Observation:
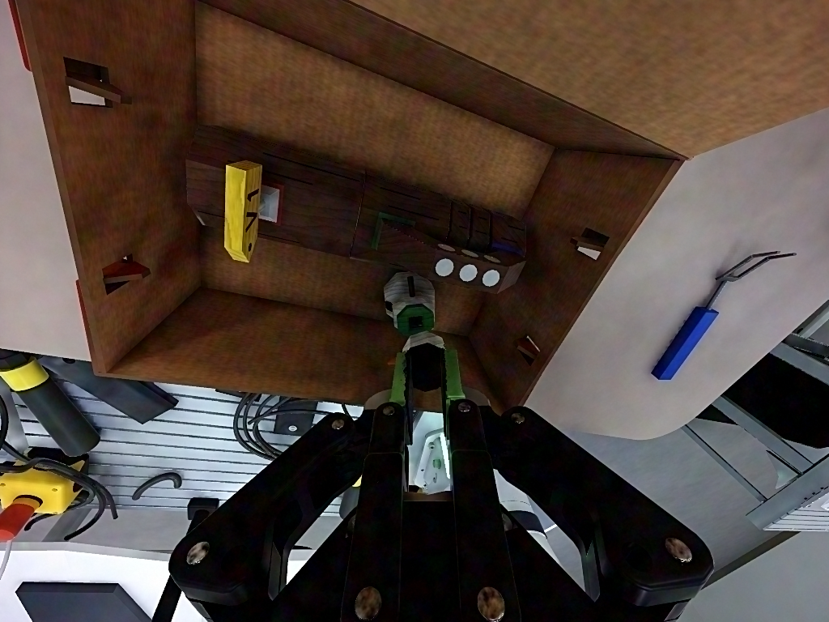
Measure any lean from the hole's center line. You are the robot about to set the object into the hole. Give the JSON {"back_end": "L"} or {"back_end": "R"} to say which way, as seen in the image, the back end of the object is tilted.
{"back_end": "L"}
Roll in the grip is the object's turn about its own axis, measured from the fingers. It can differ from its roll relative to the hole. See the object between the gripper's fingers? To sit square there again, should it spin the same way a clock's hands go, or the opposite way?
It should spin the same way as a clock's hands, by 15.6°.
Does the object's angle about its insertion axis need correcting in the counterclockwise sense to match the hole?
No.
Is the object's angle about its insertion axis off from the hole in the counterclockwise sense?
Yes.
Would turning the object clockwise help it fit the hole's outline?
Yes.
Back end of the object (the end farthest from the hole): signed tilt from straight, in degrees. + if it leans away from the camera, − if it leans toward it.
-6.0°
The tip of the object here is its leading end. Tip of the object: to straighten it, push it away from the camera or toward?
Toward
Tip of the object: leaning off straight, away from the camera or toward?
Away
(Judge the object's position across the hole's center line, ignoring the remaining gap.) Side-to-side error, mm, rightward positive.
2.8 mm
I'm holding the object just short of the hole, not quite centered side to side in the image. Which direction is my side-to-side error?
Rightward.
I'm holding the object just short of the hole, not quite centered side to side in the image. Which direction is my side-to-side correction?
Leftward.
